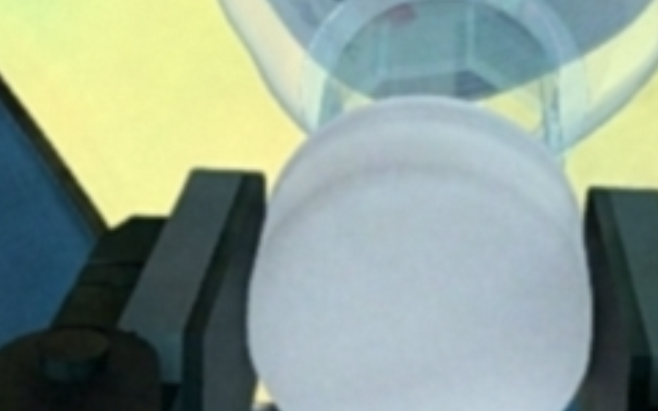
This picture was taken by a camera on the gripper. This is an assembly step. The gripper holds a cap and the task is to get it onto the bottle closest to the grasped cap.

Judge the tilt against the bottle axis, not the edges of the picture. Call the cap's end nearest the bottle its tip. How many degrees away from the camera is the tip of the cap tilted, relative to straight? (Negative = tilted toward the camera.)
4°

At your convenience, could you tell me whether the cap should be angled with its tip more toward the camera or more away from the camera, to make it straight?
Toward

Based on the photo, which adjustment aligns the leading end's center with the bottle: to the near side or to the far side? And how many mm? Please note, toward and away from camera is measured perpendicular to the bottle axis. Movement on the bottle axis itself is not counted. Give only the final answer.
Near side, 4 mm

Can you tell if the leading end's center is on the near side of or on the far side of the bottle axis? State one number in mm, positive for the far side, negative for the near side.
4

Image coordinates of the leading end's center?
(423, 241)

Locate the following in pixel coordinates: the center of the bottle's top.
(442, 169)

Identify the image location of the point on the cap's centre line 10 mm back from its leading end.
(420, 293)

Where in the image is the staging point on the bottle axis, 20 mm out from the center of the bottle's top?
(437, 283)

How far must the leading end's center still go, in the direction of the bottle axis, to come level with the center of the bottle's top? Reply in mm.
7 mm

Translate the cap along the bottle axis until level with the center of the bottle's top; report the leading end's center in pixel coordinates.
(425, 203)

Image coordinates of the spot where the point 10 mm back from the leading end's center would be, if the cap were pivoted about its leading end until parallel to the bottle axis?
(419, 300)

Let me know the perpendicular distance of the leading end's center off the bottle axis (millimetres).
5 mm
